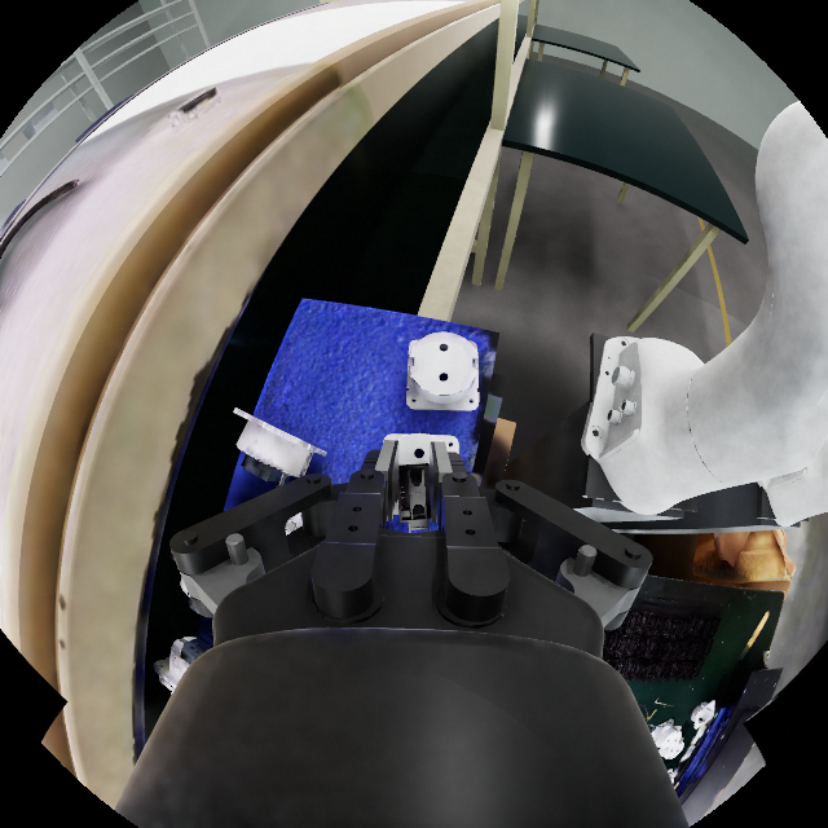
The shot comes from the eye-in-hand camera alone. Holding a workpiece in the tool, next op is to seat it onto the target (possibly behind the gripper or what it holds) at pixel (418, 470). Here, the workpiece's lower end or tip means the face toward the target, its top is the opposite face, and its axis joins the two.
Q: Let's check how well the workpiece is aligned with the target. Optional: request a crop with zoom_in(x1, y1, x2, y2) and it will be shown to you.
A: zoom_in(290, 380, 500, 590)
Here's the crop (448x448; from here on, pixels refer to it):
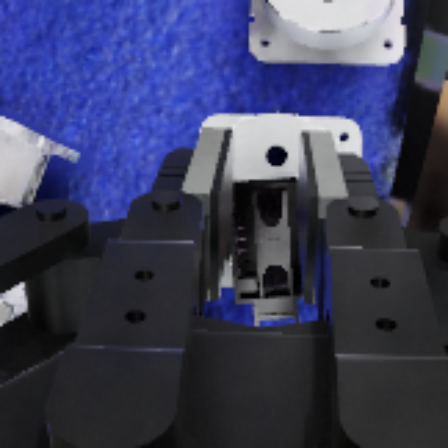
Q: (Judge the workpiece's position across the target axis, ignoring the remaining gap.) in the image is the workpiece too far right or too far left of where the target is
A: too far left
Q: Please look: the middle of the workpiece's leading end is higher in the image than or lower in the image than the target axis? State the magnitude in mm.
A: 12.6 mm lower
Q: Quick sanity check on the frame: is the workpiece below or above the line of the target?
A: Below
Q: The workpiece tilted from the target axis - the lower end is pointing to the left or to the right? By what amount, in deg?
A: 2° left
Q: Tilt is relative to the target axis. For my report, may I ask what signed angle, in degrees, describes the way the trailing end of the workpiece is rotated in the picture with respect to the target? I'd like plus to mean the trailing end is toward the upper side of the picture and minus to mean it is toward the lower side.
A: -19°
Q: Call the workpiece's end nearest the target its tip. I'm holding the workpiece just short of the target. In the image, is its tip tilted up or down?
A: Up
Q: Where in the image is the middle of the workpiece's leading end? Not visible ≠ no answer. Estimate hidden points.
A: (269, 242)
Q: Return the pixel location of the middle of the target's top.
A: (275, 193)
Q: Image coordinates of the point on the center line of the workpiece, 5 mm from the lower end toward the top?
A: (269, 248)
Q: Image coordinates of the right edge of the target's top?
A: (359, 192)
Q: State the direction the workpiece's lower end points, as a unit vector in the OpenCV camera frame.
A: [0.01, -0.03, 1.00]
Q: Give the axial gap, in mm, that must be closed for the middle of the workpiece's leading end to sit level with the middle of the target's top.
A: Can't tell exactly when looking along the axis: probably 0 to 11 mm. A side view would settle it.
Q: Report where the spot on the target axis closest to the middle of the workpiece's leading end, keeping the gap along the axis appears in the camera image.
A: (273, 190)
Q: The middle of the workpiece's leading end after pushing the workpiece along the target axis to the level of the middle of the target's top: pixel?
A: (270, 244)
